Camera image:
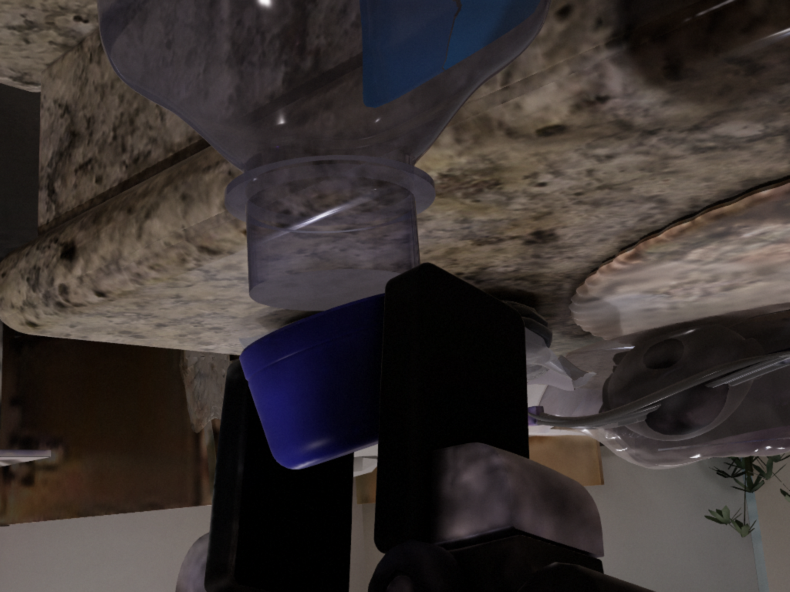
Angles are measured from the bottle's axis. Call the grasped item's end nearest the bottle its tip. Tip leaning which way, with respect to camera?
Toward the camera.
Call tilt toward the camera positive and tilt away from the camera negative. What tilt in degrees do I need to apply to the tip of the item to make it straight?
-3°
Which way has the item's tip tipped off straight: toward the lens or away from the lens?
Toward the lens, by 3°.
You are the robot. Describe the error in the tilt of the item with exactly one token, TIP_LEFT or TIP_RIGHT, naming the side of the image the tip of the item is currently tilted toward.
TIP_LEFT
